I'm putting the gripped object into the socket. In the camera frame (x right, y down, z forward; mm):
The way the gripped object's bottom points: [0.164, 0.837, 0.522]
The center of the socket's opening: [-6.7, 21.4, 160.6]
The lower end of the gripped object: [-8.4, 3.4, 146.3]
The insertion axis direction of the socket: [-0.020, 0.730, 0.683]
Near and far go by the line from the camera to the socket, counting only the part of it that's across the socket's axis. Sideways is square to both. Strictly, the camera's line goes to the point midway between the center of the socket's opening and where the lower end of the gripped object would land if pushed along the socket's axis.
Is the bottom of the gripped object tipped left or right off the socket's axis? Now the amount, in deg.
9.9 degrees right

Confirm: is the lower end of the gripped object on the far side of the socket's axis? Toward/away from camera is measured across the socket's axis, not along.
yes

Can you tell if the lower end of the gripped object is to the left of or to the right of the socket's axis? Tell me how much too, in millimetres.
2 mm left

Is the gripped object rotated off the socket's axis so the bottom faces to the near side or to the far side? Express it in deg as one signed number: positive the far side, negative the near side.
-11.7
